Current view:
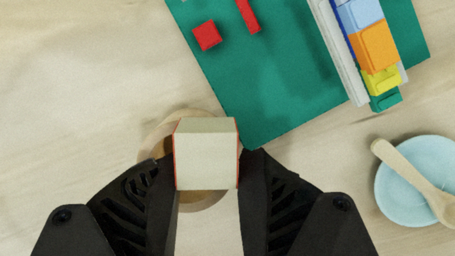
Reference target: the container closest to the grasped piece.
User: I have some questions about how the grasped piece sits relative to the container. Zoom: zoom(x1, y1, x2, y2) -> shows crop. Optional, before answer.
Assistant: zoom(100, 40, 310, 250)
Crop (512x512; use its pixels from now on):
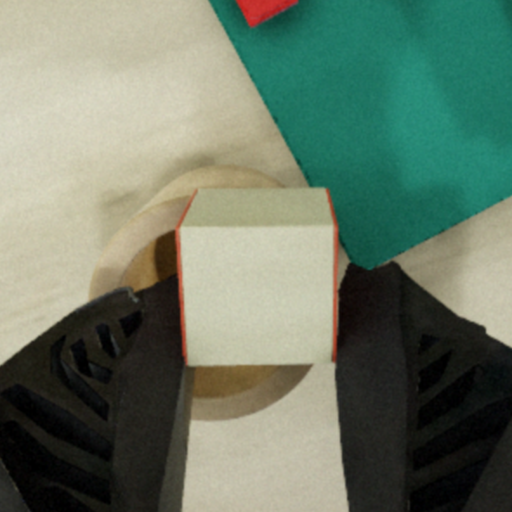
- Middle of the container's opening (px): [208, 313]
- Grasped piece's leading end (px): [263, 247]
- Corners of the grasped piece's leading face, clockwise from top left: [195, 188], [328, 187], [327, 303], [201, 305]
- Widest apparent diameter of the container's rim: 185 px
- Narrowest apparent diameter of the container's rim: 172 px
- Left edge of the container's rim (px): [116, 294]
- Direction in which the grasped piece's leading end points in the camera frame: [-0.04, -0.29, 0.96]
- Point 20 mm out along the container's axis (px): [198, 346]
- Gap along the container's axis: 3.1 mm
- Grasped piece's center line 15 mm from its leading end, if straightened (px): [261, 265]
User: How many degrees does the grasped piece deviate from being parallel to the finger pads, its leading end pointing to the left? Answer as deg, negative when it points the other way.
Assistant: -1
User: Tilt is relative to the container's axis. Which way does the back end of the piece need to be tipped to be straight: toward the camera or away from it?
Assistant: The back end needs to be tipped toward the camera.
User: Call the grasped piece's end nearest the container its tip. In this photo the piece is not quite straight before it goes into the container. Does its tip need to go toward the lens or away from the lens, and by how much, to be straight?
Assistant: Away from the lens, 5°
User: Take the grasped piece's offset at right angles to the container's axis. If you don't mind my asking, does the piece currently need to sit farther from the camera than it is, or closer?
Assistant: farther
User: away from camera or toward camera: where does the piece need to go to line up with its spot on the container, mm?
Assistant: away from camera, 19.9 mm
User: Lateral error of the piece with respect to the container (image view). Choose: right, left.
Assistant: Right
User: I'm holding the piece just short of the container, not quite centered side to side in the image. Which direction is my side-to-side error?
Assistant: Rightward.
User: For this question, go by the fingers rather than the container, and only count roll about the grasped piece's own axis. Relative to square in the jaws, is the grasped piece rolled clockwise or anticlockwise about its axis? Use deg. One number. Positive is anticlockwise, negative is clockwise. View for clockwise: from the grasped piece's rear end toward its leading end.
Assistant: -1
